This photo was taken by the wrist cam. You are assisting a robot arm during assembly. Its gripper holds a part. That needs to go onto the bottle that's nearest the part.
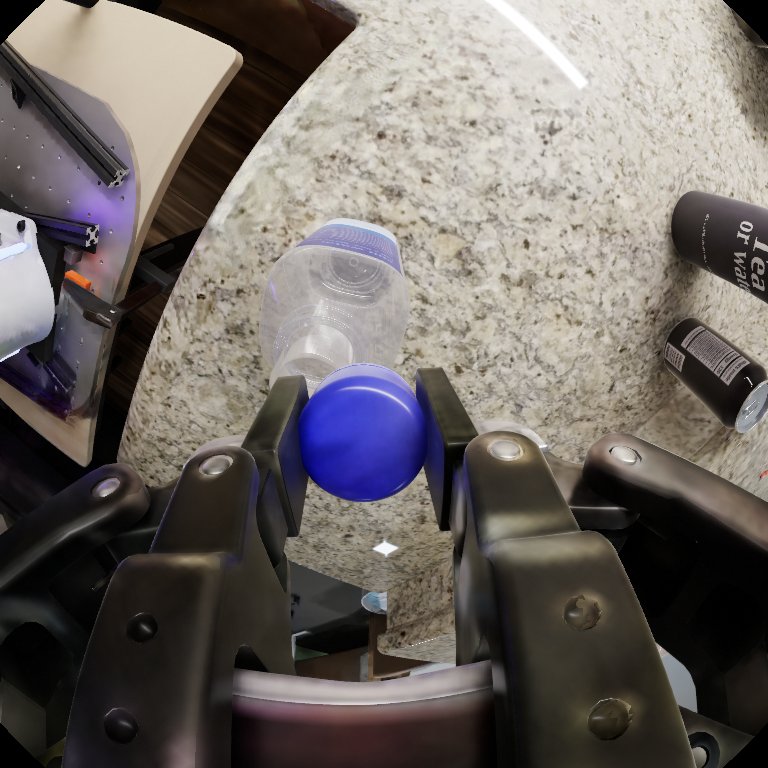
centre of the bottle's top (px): [309, 389]
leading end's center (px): [363, 417]
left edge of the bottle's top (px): [269, 381]
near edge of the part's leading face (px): [376, 364]
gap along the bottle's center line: 10.5 mm
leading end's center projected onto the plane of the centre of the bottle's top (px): [365, 396]
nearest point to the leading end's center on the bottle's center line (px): [302, 410]
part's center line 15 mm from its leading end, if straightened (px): [360, 455]
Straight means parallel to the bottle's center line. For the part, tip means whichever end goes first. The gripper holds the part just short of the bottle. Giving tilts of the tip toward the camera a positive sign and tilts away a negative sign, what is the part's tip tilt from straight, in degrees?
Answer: -22°
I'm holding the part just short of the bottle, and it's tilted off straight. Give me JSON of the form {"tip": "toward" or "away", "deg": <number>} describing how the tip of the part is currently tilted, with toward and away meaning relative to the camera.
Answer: {"tip": "away", "deg": 22}
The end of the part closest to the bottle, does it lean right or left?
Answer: It leans right.
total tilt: 23 degrees
